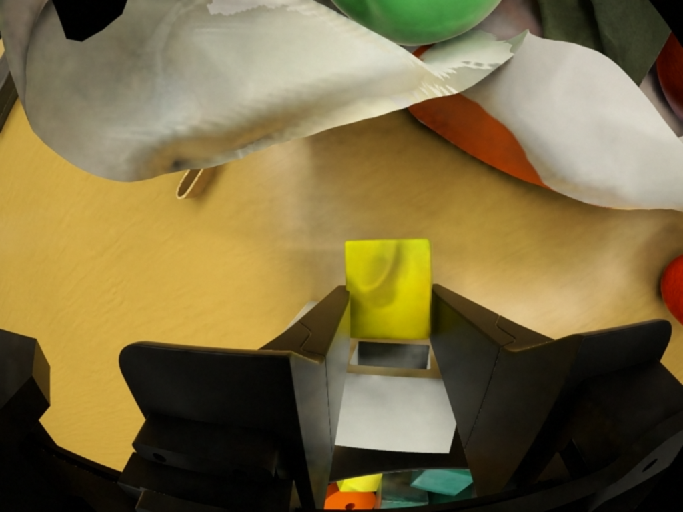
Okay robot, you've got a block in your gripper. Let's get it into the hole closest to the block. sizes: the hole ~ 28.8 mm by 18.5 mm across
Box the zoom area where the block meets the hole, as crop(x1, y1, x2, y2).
crop(280, 180, 520, 420)
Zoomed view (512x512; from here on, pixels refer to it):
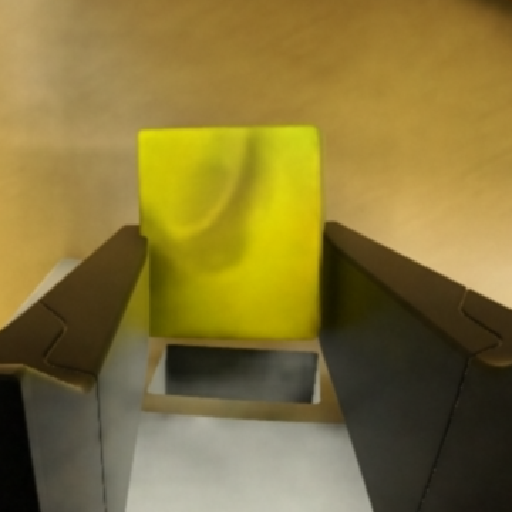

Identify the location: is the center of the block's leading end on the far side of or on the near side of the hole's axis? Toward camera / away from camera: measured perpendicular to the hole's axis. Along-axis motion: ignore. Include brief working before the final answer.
Leading end at [236, 329], hole at [238, 372]
Gap along the axis ≈ 10.2 mm
Pushed straight in, it lands at [233, 383]
Its miss has a component of 11.6 px to the near side
Scale that way ≈ 2.88 px/mm
Offset = 11.6 / 2.88 = 4.0 mm
So: near side

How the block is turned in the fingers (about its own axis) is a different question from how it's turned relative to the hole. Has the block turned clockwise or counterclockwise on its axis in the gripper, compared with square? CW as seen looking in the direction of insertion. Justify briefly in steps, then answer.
Across its leading end, its midline runs from [153, 326] to [323, 331]
Square in the fingers, that would run from [150, 332] to [320, 325]
So it's rolled about 16° clockwise
So: clockwise

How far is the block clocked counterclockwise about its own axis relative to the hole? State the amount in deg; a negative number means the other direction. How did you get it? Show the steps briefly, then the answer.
Across its leading end, its midline runs from [153, 326] to [323, 331]
Matched to the hole, that would run from [152, 328] to [322, 329]
So it's rolled about 6° clockwise
So: -6

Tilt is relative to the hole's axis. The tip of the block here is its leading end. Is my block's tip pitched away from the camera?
No.

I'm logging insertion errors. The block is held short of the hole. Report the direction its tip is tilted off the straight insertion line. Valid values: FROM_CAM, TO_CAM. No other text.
TO_CAM

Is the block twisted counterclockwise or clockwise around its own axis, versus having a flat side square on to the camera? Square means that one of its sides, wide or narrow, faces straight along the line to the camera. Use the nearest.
clockwise

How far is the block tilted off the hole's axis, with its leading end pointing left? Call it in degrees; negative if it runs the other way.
-3

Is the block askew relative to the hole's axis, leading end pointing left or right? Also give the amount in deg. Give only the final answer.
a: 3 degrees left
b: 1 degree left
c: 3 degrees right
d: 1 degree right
c
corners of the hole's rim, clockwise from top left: [164, 343], [317, 351], [323, 404], [147, 393]
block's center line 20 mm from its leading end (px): [236, 206]
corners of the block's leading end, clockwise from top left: [138, 339], [167, 314], [324, 318], [321, 346]
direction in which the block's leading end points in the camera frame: [0.02, 1.00, 0.01]
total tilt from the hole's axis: 12 degrees
